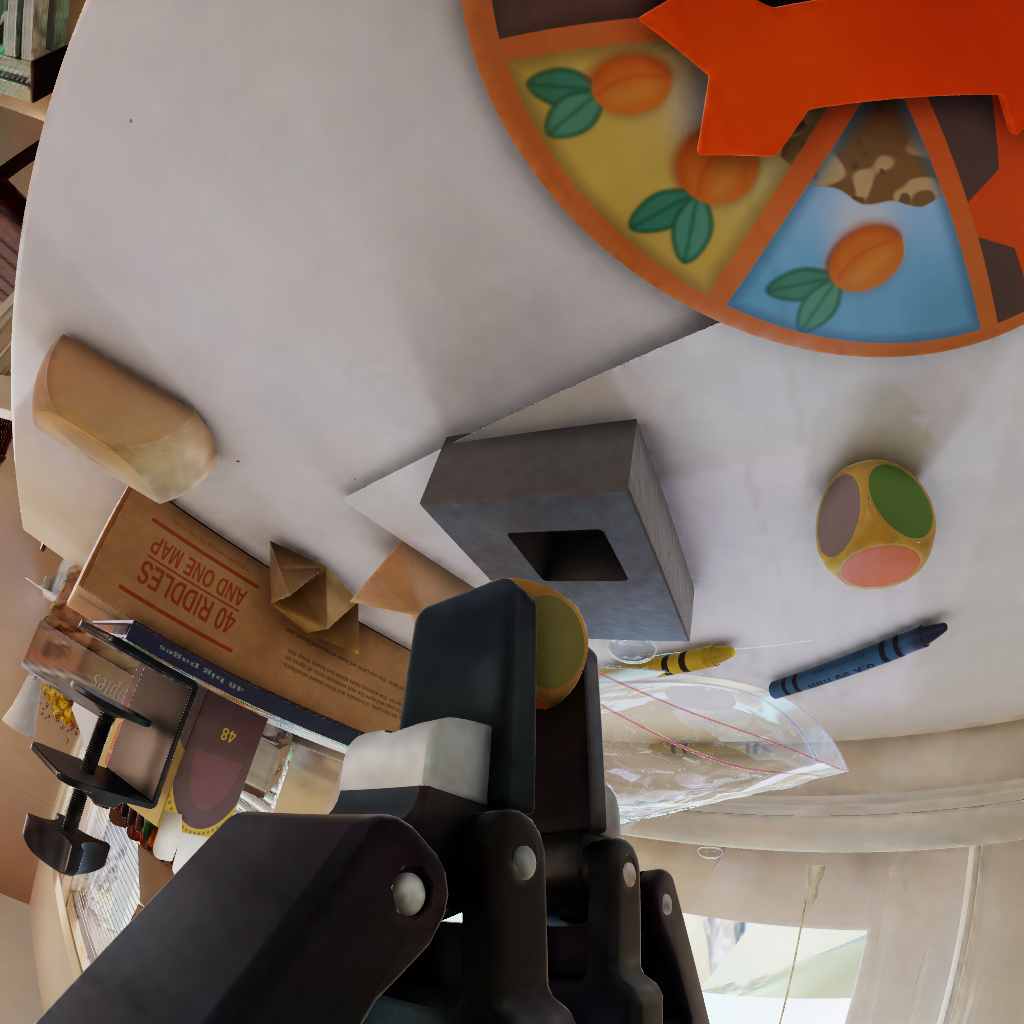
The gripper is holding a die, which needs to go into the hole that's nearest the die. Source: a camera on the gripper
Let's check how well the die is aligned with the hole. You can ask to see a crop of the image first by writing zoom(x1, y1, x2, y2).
zoom(370, 400, 710, 740)
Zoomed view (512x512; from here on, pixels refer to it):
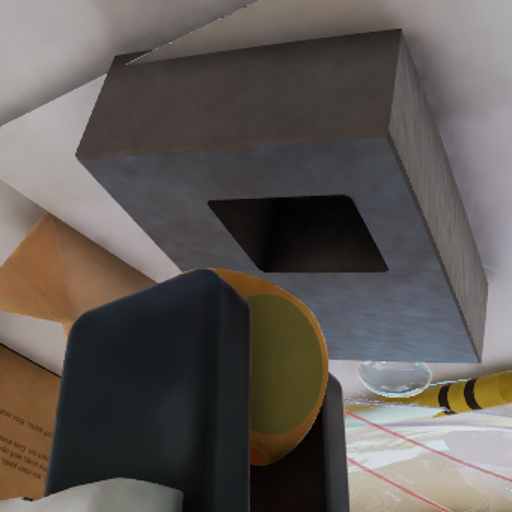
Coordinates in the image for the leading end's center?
(243, 302)
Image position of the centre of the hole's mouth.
(300, 237)
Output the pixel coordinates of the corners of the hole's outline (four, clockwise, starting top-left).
(204, 200), (349, 194), (390, 272), (261, 272)
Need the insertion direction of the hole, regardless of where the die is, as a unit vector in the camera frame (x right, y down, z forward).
[0.23, -0.82, 0.52]
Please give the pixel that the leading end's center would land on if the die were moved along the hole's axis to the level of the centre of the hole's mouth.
(264, 212)
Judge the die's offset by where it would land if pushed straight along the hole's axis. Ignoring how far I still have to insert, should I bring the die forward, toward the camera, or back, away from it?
I should bring it back.
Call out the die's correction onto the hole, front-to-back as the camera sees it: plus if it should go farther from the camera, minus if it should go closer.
+4.8 mm
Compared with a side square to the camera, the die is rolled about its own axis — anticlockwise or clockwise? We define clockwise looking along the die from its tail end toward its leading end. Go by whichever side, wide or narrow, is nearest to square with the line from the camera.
clockwise
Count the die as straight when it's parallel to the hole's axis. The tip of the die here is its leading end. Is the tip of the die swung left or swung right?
It's swung right.
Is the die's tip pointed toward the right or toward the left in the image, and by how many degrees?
Toward the right, 4°
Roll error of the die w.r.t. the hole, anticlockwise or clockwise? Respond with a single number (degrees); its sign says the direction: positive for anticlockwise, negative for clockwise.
+26
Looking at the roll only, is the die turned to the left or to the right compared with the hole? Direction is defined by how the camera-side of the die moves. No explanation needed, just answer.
left
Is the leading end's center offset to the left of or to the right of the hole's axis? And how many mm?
5.7 mm left
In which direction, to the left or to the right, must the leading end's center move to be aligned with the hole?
right
